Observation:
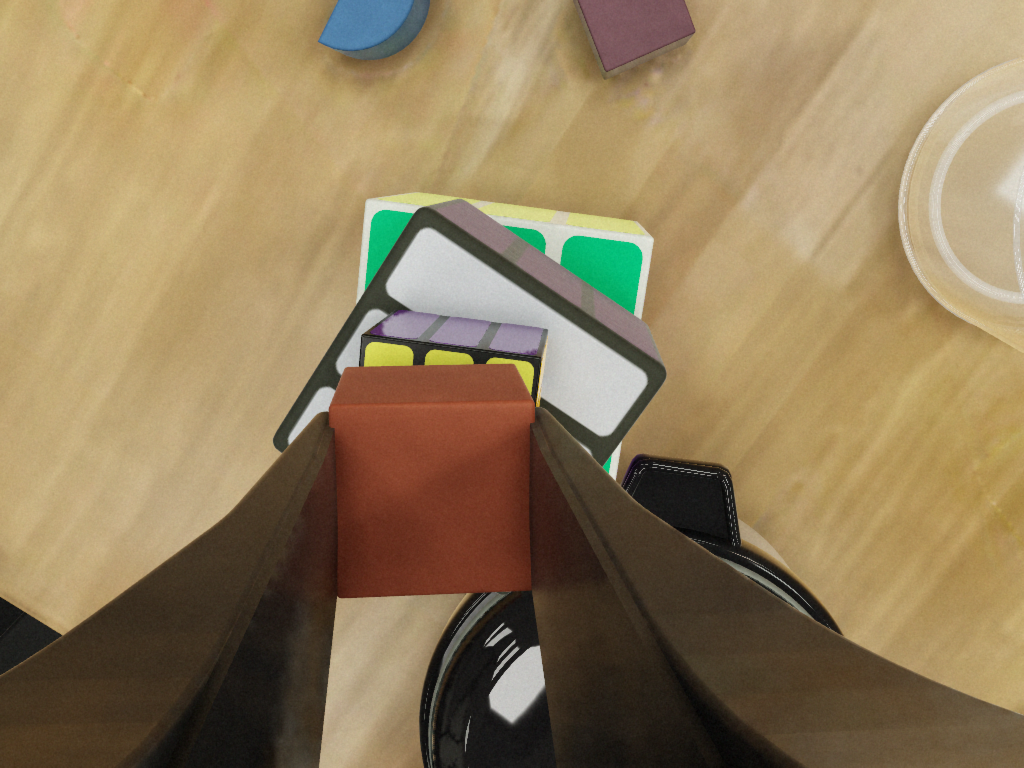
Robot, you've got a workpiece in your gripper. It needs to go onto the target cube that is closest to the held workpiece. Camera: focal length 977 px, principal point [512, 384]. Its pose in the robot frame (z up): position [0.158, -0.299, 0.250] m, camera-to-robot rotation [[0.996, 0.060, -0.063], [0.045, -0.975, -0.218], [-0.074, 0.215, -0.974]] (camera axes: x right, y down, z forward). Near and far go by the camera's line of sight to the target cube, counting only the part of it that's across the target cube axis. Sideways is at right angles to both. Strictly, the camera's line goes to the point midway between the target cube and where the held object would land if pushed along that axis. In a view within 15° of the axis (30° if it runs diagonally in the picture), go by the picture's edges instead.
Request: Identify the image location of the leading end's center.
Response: [432, 447]

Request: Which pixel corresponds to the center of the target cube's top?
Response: [441, 433]

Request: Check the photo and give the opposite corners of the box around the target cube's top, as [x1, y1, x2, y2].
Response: [345, 333, 542, 530]

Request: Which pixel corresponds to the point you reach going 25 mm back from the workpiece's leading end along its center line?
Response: [434, 500]

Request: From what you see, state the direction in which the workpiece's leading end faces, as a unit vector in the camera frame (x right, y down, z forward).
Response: [-0.09, -0.21, 0.97]

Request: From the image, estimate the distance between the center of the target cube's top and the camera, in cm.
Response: 15.6 cm

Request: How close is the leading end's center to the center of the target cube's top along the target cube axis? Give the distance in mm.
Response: 7.0 mm

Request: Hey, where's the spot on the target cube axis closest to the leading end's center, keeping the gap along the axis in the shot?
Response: [435, 445]

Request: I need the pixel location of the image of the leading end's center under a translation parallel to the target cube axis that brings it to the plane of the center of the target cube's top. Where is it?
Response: [439, 434]

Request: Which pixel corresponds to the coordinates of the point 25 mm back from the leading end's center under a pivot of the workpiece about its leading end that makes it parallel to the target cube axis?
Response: [402, 501]

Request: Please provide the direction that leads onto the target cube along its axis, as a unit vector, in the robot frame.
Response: [0.00, 0.00, -1.00]

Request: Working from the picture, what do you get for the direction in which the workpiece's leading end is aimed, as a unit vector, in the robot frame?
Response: [-0.16, -0.02, -0.99]

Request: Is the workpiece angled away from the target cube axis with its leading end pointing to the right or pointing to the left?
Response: left

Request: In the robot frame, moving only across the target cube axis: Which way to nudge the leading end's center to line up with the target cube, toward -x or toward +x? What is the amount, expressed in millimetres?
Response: +x, 0.4 mm

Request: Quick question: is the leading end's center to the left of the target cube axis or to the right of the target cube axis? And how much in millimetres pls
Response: left, 0.3 mm

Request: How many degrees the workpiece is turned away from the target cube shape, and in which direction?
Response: 6.9° counterclockwise

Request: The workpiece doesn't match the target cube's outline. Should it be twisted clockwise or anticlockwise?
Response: clockwise

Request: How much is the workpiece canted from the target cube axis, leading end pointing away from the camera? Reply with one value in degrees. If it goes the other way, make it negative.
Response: 5.0

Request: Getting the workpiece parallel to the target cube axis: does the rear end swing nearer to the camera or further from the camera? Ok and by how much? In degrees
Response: further, 5.0 deg
